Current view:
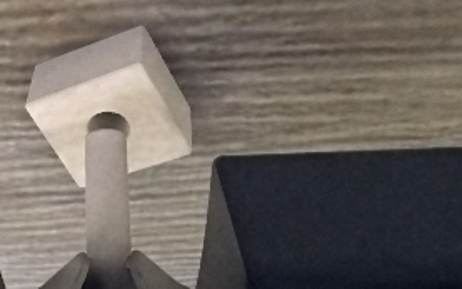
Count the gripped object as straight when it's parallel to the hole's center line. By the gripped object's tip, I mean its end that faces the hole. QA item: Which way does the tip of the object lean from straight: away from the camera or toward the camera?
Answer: The tip leans 26° toward the camera.
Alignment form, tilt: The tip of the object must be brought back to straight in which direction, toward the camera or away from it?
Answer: The tip must be brought back 26° away from the camera.
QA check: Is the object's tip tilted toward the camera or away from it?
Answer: The tip is tilted 26° toward the camera.
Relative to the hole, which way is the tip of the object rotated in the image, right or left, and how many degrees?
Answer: Left, 7 degrees
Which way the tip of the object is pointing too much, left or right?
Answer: It points too much to the left.
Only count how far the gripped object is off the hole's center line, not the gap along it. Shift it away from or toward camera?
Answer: Away
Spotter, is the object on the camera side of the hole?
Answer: Yes
